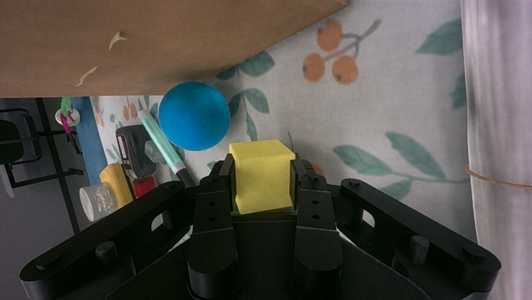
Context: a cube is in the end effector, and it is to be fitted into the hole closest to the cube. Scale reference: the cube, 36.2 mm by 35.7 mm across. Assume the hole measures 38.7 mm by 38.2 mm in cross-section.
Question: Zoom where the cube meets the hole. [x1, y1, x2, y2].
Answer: [210, 90, 340, 220]
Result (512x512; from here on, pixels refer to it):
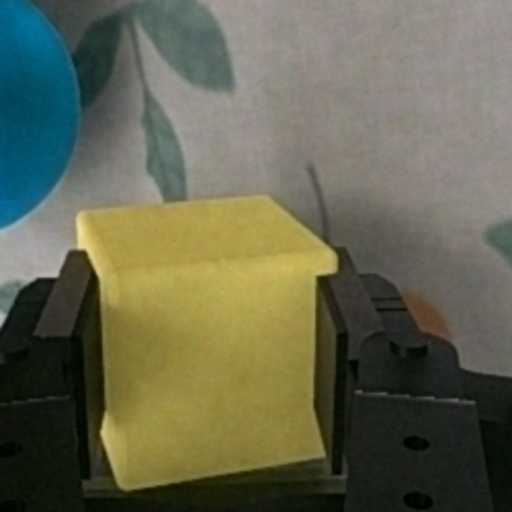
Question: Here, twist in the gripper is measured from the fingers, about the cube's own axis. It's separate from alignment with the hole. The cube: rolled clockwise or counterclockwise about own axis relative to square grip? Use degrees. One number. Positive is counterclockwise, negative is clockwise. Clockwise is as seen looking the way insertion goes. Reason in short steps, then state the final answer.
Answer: Across its leading end, its midline runs from (100, 439) to (297, 408)
Square in the fingers, that would run from (99, 425) to (304, 421)
So it's rolled about 15° counterclockwise
Final answer: +15
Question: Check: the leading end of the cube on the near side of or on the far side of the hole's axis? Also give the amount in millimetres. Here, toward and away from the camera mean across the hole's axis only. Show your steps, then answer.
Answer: Leading end at (202, 423), hole at (201, 418)
Gap along the axis ≈ 1.3 mm
Pushed straight in, it lands at (202, 430)
Its miss has a component of 11.8 px to the near side
Scale that way ≈ 2.57 px/mm
Offset = 11.8 / 2.57 = 4.6 mm
Final answer: 4.6 mm to the near side
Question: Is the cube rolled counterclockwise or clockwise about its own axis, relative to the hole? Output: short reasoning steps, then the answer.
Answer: Across its leading end, its midline runs from (100, 439) to (297, 408)
Matched to the hole, that would run from (99, 428) to (303, 419)
So it's rolled about 12° counterclockwise
Final answer: counterclockwise
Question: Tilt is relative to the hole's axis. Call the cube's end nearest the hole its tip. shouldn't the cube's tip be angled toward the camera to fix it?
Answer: yes
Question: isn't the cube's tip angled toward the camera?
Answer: no
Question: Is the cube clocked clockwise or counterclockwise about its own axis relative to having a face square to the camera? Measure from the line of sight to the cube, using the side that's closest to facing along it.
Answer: counterclockwise
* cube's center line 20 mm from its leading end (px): (200, 318)
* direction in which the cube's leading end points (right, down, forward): [0.01, 0.95, 0.30]
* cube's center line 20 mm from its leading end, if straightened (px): (201, 316)
